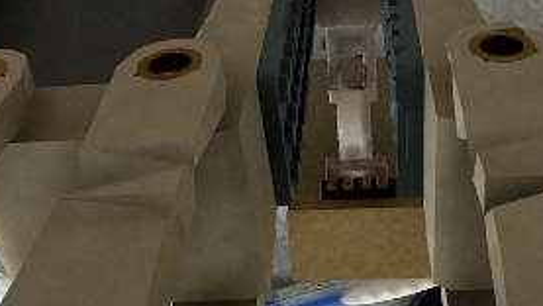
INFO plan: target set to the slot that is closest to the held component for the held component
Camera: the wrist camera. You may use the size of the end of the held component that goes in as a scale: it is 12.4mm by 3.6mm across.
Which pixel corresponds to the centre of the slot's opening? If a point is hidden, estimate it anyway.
[358, 188]

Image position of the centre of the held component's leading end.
[357, 185]

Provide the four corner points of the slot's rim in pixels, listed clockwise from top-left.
[320, 179], [395, 177], [397, 198], [319, 200]

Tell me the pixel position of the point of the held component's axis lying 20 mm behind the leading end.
[353, 98]

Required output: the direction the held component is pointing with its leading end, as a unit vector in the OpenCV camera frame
[0.04, 0.90, 0.43]

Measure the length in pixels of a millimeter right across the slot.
4.7

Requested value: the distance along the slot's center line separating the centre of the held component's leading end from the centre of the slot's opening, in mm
0.9

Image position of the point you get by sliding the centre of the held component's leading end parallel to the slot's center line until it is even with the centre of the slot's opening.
[357, 189]

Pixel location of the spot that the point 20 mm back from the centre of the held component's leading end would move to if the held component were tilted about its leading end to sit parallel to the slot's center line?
[354, 102]

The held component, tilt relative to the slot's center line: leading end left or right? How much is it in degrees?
1° right

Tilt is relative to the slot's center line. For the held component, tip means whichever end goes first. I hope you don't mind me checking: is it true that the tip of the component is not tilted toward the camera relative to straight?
No

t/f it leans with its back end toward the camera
false
